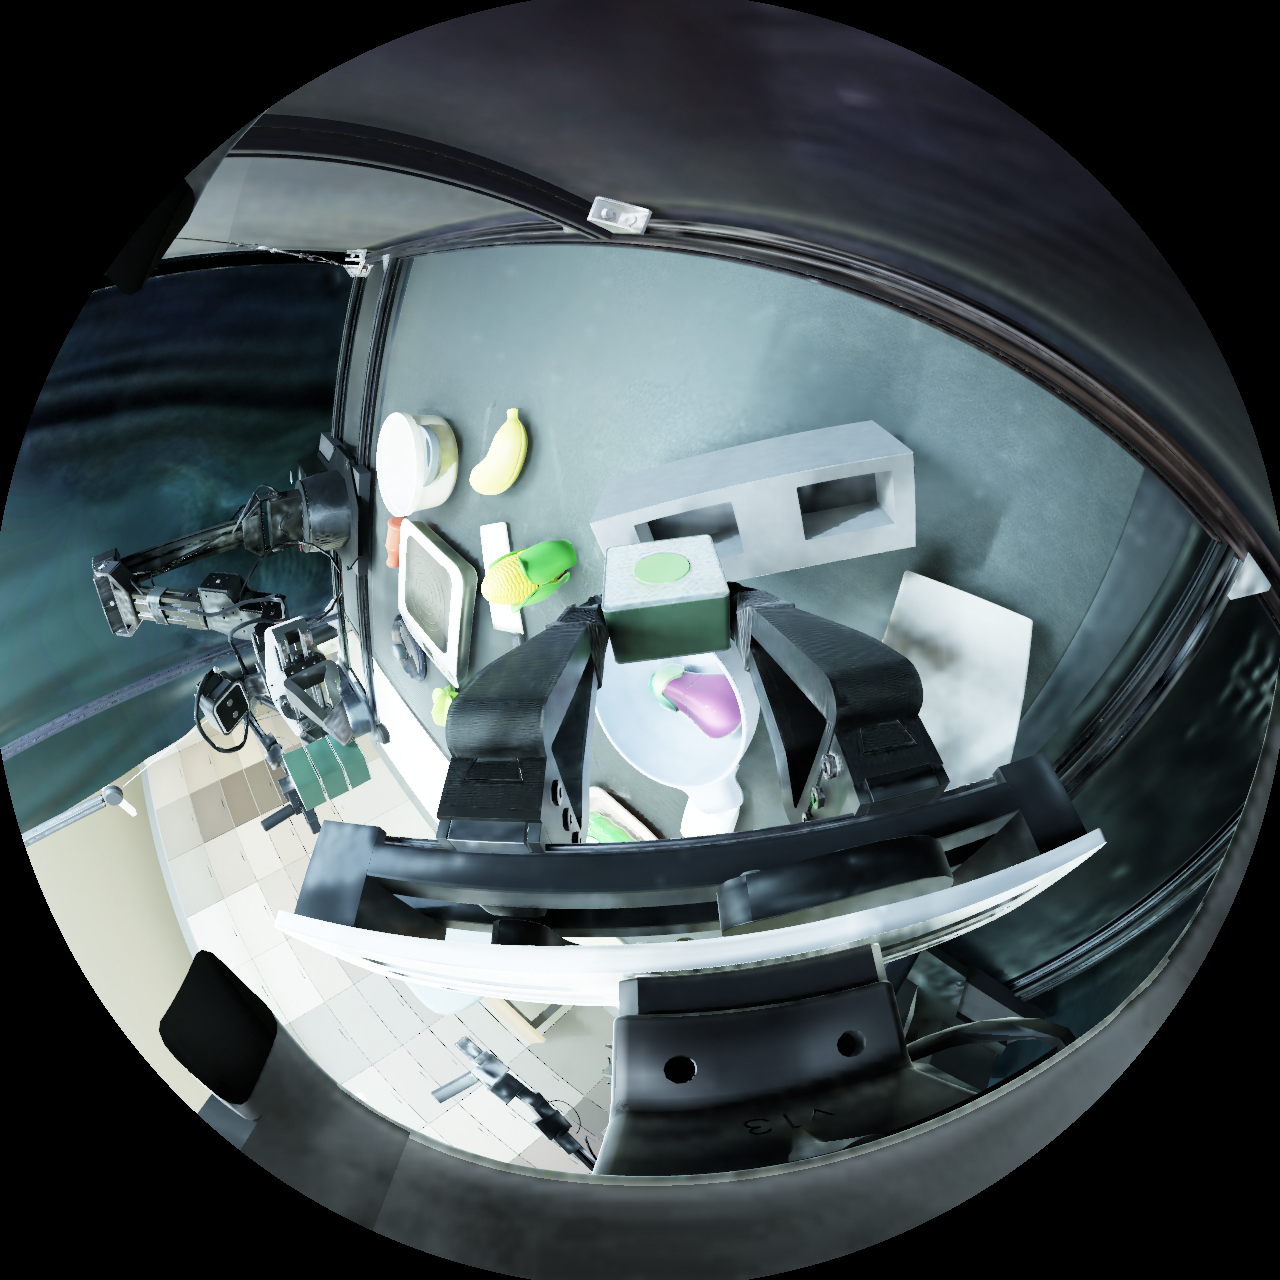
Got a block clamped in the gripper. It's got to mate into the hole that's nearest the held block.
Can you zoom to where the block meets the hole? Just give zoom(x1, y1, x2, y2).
zoom(480, 430, 770, 720)
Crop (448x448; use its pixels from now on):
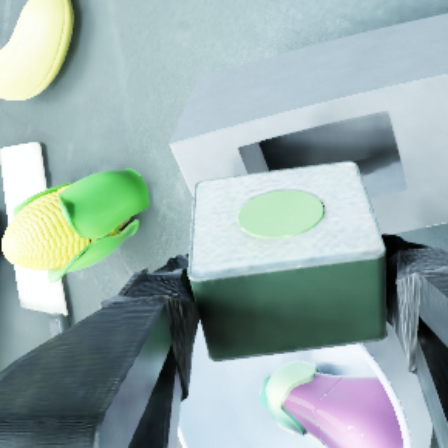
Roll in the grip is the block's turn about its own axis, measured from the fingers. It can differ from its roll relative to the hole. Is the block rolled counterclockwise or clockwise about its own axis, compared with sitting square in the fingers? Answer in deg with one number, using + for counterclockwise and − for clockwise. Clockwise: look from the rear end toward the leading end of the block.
5
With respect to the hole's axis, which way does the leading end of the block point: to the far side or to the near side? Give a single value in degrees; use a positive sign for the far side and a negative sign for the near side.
1
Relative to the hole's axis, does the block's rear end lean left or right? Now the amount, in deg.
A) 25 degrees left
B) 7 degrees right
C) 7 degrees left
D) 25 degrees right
B
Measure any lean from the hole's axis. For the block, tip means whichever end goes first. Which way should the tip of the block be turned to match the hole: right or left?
Right
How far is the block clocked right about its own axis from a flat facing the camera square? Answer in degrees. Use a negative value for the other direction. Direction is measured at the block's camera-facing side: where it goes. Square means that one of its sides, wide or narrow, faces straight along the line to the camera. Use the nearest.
0
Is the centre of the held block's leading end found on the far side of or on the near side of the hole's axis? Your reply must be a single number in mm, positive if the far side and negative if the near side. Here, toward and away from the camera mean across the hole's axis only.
2
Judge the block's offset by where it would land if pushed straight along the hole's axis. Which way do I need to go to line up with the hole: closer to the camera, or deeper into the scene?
Closer to the camera.
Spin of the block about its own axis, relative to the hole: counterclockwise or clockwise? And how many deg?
11 degrees clockwise
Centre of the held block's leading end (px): (280, 209)
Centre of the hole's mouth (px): (324, 168)
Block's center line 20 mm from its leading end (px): (286, 258)
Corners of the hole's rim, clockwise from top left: (236, 146), (387, 109), (408, 190), (266, 221)
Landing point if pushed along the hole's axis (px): (285, 170)
